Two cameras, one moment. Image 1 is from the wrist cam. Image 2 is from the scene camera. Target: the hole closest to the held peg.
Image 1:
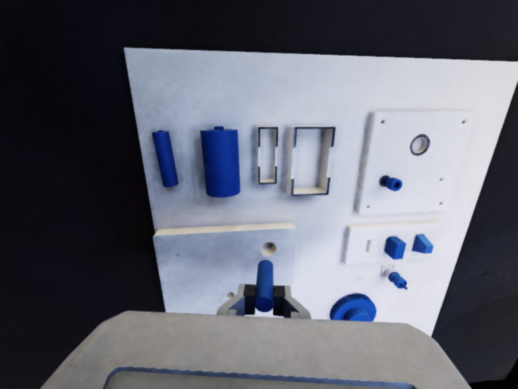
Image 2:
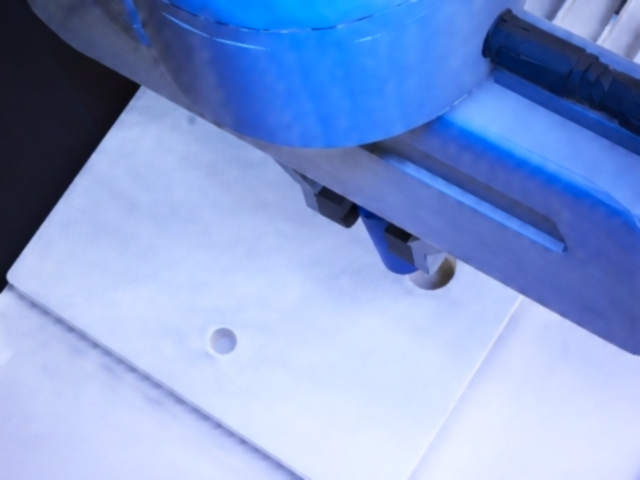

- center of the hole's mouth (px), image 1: [268, 249]
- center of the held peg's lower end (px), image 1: [265, 266]
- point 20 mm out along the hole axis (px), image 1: [271, 259]
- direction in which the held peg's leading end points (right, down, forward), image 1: [0.05, -0.33, 0.94]
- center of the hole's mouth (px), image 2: [429, 264]
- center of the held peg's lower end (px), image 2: [404, 251]
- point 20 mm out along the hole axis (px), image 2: [430, 249]
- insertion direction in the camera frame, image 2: [0.05, 0.27, 0.96]
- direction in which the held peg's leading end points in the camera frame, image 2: [0.20, 0.34, 0.92]
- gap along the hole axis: 21.6 mm
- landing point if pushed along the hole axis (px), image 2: [404, 268]
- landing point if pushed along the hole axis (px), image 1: [262, 253]
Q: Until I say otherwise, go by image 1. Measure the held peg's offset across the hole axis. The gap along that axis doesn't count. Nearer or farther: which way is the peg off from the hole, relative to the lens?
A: Farther
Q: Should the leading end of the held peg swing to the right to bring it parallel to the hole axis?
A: no
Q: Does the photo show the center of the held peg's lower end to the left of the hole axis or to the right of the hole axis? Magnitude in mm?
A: 7.4 mm left
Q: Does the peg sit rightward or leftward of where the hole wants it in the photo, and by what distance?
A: Leftward, 7.4 mm
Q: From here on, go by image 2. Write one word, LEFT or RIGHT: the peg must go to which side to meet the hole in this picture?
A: RIGHT
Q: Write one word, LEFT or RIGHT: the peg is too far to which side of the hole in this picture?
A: LEFT
